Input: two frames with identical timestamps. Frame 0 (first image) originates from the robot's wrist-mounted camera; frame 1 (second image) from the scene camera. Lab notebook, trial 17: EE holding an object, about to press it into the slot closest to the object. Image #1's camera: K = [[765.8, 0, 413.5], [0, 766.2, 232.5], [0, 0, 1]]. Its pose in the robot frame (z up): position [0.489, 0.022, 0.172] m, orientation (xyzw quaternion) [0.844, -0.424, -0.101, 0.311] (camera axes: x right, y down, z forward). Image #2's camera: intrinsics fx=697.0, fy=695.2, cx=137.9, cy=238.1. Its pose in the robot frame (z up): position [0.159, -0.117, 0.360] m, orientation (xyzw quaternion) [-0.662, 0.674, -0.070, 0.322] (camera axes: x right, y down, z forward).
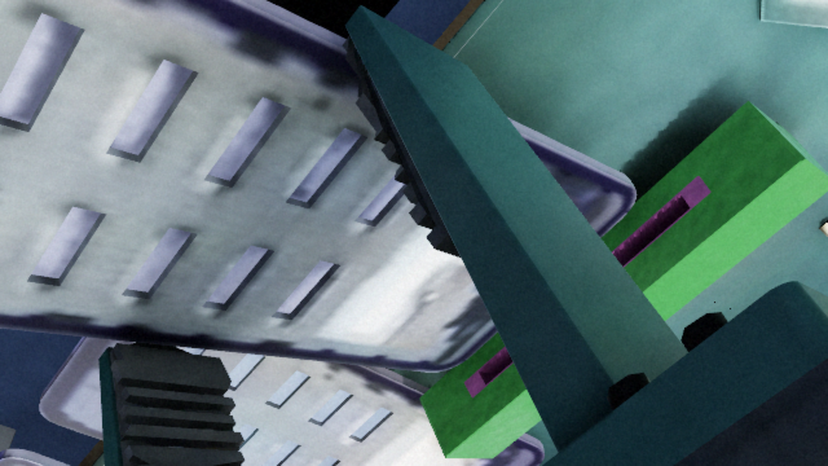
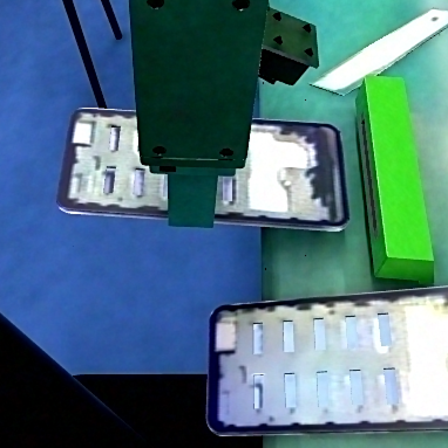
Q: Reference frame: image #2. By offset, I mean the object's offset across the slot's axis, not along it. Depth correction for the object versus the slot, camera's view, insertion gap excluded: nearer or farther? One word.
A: nearer
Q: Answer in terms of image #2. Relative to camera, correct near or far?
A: Near
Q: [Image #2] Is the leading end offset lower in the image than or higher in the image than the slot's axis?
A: Lower
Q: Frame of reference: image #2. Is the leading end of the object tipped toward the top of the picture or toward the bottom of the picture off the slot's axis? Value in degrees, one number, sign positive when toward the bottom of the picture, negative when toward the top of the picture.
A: 0
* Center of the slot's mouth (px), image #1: [575, 296]
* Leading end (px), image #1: [539, 286]
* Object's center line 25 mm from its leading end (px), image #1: [479, 271]
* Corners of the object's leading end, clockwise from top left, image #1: [457, 355], [629, 197], [636, 206], [462, 365]
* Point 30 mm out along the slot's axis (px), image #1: [508, 279]
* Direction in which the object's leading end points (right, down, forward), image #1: [0.70, 0.20, 0.69]
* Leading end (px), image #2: [345, 175]
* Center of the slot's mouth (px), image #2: [368, 172]
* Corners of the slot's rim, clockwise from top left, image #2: [364, 118], [376, 226], [374, 231], [361, 124]
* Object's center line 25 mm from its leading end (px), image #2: [301, 172]
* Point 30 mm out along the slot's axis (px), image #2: [316, 168]
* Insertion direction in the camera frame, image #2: [1.00, 0.08, -0.03]
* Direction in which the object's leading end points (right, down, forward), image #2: [1.00, 0.07, -0.03]
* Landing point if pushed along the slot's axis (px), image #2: [367, 177]
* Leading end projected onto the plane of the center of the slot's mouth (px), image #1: [566, 294]
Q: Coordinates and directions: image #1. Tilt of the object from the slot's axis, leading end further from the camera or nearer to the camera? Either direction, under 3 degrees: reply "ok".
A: ok
